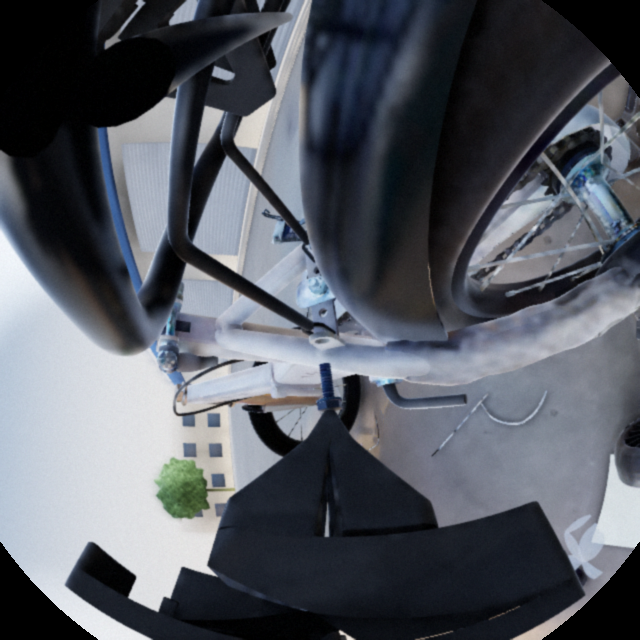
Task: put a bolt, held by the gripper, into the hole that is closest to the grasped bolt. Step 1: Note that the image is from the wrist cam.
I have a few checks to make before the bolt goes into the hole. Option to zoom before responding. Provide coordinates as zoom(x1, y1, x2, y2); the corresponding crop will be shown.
zoom(280, 330, 380, 430)
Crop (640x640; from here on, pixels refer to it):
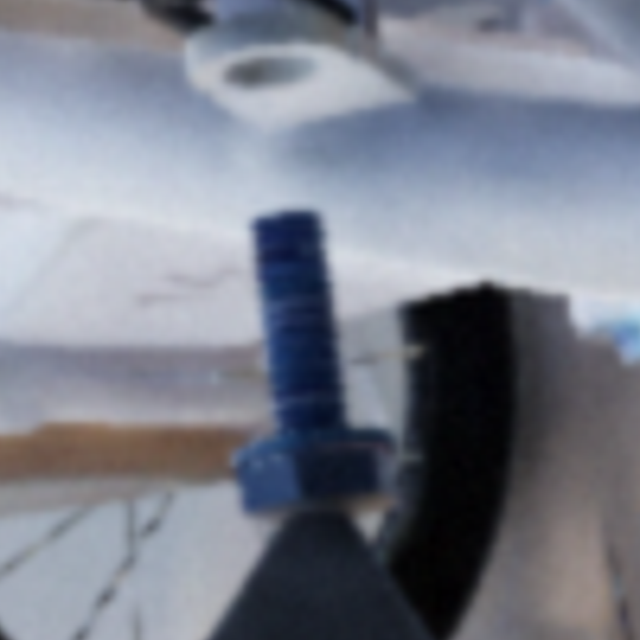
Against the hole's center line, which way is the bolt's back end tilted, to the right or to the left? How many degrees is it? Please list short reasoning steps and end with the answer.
Leading end at [286, 224]
20 mm back along its center line: [319, 486]
If it were straight, that would be at [314, 490]
The difference has a component of 5.3 px to the right
At about 14.09 px/mm, that's 5.3 / 14.09 = 0.4 mm
Its back end leans asin(0.4 / 20) = 1° that way, so its leading end points to the left
So: Right, 1°
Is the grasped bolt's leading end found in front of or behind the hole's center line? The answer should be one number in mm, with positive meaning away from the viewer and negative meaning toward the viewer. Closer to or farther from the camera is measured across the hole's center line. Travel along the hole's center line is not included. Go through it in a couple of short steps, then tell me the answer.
Leading end at [286, 224], hole at [270, 71]
Gap along the axis ≈ 11.0 mm
Pushed straight in, it lands at [271, 85]
Its miss has a component of 13.7 px away from the viewer
Scale that way ≈ 4.27 px/mm
Offset = 13.7 / 4.27 = 3.2 mm
So: 3.2
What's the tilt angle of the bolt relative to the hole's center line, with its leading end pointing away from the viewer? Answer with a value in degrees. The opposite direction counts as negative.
5
